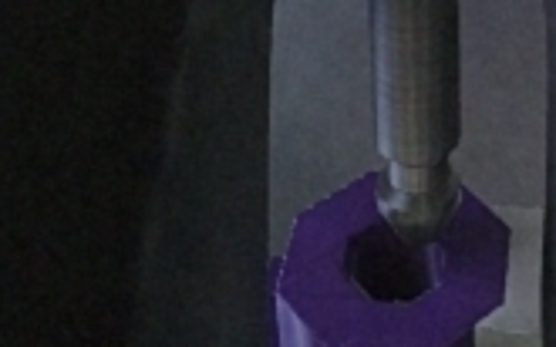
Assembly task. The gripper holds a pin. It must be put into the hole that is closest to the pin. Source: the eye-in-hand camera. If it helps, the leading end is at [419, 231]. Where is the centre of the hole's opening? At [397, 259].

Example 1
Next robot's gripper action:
Swing the pin's rear end 4° closer to the camera, pivoting on its leading end. Move the pin 2.2 mm left. Then push it straight in.

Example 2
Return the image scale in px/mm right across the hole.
10.4

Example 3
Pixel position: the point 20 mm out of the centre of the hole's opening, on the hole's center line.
[392, 105]

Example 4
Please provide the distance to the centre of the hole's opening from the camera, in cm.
13.8 cm

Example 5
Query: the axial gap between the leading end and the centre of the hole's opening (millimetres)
3.5 mm

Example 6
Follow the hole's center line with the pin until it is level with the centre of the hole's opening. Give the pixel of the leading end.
[420, 256]
